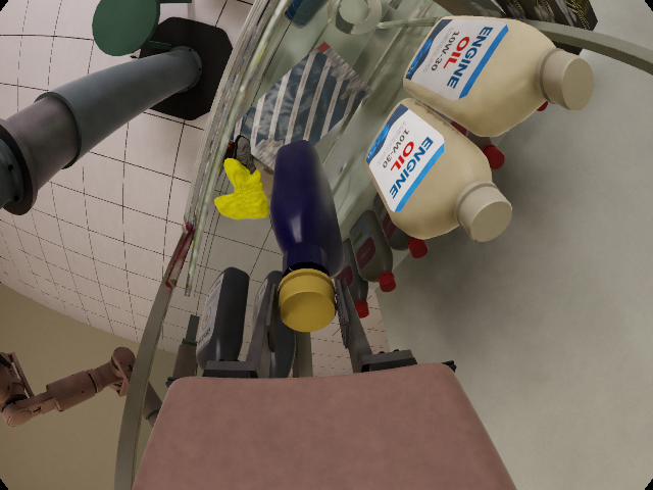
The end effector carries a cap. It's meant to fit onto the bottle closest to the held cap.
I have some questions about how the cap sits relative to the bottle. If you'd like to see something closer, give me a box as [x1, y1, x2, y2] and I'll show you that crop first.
[240, 220, 350, 330]
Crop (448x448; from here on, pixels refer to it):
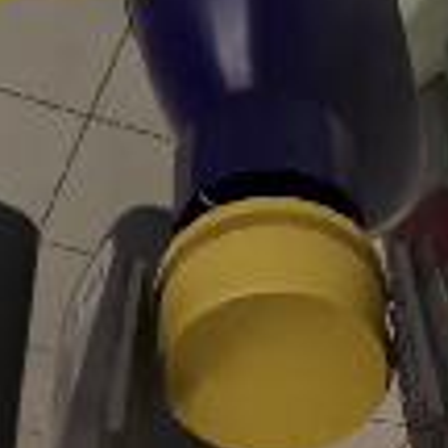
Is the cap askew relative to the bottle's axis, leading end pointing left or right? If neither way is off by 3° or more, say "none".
none
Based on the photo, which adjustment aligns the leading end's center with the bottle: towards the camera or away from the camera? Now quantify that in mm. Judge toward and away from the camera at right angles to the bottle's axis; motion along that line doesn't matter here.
0.2 mm towards
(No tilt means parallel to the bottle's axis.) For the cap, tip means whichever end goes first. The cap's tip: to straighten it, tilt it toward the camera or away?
Toward, by 14.2°.
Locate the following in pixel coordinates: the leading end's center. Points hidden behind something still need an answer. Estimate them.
(271, 295)
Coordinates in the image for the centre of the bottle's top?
(269, 236)
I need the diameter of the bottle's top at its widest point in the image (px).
191
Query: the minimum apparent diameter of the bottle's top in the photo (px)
125
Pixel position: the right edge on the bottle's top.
(365, 231)
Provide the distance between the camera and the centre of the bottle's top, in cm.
23.1 cm
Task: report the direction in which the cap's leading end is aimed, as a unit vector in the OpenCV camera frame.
[-0.09, -0.47, 0.88]
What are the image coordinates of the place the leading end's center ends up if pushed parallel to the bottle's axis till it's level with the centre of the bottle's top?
(268, 237)
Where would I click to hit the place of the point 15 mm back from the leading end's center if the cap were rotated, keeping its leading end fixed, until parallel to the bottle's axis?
(275, 358)
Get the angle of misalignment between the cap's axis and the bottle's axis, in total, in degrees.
14.2
